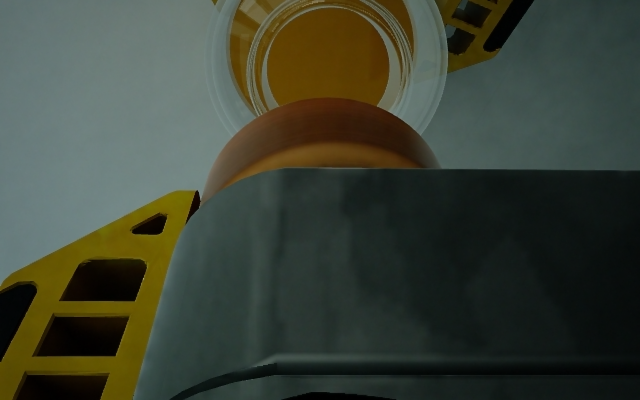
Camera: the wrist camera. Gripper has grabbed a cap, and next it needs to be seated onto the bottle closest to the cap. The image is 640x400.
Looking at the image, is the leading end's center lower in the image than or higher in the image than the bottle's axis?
Lower

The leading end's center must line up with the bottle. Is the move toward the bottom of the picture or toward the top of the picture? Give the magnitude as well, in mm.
Up, 24.8 mm

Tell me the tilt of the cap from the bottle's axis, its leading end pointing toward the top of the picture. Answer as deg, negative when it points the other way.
9

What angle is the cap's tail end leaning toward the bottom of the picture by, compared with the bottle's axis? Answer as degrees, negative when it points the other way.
9

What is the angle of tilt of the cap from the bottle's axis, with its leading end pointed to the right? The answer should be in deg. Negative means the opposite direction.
-1

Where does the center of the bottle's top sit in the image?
(331, 80)

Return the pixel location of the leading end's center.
(325, 212)

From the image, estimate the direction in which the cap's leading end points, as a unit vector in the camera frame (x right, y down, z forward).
[-0.04, -0.44, 0.90]

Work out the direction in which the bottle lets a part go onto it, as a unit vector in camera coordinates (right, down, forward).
[-0.02, -0.29, 0.96]

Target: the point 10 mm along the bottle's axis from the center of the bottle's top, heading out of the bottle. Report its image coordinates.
(333, 86)

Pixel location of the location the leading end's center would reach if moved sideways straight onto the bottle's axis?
(334, 89)

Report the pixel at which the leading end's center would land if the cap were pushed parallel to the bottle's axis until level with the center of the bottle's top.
(323, 191)

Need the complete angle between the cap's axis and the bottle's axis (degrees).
9°
